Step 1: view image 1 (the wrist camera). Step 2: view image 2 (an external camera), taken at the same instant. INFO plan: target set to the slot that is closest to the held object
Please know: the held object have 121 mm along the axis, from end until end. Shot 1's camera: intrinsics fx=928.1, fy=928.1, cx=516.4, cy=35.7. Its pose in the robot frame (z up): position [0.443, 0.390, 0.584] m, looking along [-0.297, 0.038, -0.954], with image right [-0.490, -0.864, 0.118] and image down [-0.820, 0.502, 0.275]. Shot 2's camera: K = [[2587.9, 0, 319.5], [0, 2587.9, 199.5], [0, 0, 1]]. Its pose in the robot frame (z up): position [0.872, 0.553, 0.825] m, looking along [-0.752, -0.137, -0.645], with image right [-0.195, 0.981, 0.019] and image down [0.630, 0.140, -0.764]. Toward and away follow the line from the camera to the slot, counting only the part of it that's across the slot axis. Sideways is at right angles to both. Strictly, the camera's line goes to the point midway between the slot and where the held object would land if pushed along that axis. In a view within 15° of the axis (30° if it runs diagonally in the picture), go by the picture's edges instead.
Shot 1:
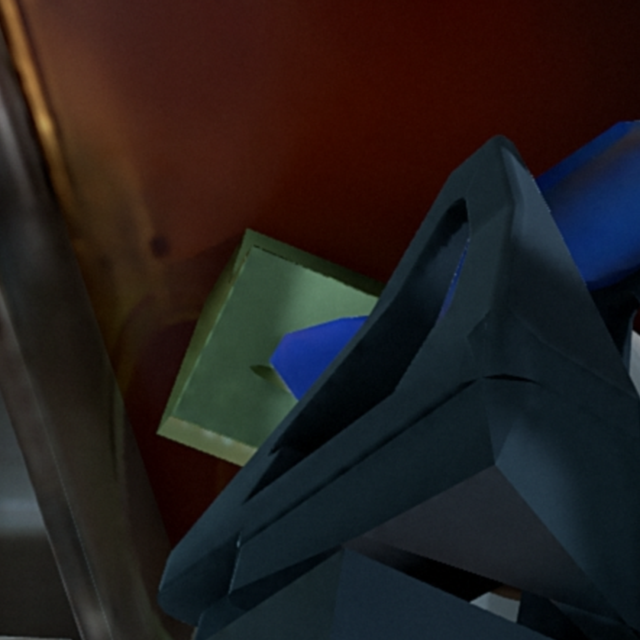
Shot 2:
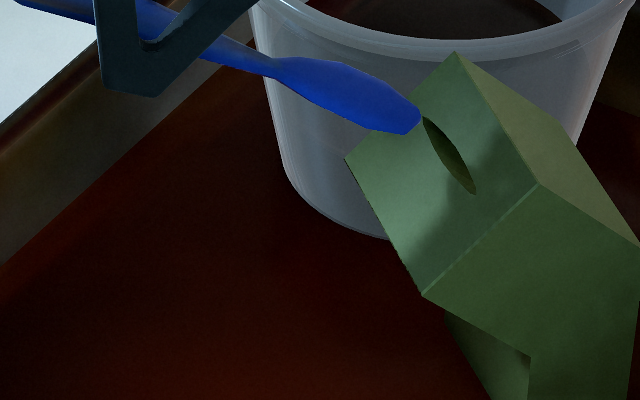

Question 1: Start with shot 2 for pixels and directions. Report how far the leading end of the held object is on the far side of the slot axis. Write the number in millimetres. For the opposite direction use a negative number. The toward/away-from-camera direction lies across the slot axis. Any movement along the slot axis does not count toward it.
-6.8

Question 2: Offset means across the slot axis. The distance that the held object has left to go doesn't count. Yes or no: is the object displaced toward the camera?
Yes

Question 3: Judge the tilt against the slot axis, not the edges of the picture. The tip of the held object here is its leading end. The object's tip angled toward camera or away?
toward

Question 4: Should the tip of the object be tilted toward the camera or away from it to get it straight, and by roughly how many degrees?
Away from the camera, 19°

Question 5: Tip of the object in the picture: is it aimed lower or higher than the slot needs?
higher

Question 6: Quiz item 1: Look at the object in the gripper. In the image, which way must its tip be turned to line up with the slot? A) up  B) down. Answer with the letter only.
B
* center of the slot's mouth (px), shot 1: (315, 390)
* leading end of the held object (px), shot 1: (306, 397)
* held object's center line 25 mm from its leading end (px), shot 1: (367, 359)
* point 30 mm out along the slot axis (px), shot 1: (342, 374)
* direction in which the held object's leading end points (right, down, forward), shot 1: [-0.65, 0.53, 0.55]
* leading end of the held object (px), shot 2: (416, 115)
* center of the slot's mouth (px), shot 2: (449, 155)
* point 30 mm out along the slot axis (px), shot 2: (381, 112)
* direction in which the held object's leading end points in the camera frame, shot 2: [0.88, 0.29, 0.39]
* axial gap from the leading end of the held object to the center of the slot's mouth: 25.2 mm
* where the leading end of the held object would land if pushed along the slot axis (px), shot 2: (472, 150)
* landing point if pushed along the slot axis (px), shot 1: (286, 408)
